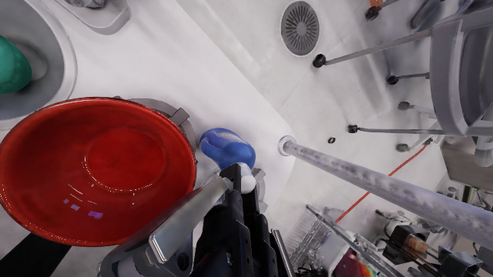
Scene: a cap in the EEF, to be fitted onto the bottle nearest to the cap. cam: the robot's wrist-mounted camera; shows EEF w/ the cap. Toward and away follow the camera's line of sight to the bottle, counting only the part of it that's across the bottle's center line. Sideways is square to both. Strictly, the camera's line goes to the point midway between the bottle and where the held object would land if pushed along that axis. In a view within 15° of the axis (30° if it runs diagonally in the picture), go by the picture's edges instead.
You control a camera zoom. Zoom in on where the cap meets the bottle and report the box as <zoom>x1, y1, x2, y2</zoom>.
<zoom>180, 120, 280, 220</zoom>
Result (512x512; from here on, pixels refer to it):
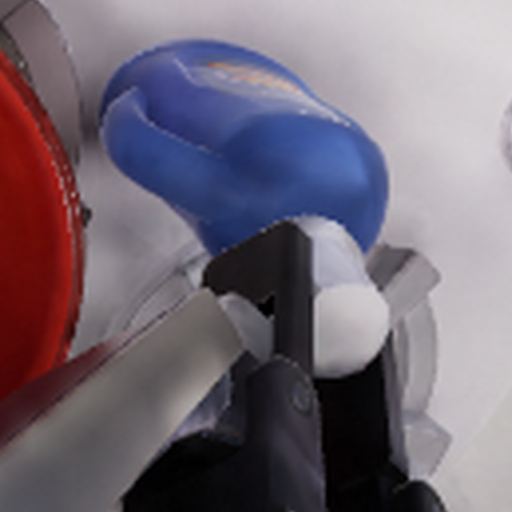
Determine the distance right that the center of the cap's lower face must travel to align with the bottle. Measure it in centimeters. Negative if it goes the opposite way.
1.0
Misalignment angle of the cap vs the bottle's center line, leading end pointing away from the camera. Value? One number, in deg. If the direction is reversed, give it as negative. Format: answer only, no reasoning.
-1
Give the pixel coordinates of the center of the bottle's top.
(318, 223)
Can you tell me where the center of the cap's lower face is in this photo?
(298, 273)
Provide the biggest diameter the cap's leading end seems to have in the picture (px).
129 px
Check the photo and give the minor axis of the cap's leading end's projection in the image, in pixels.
106 px
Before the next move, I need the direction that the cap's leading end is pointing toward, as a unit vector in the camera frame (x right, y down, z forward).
[-0.38, -0.25, 0.89]
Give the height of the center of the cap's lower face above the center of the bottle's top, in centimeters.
1.4 cm
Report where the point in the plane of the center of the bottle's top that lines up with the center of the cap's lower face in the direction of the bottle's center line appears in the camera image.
(277, 246)
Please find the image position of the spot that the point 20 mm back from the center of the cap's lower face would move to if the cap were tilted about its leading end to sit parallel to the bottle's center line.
(335, 318)
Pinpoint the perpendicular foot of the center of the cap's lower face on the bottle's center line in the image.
(343, 248)
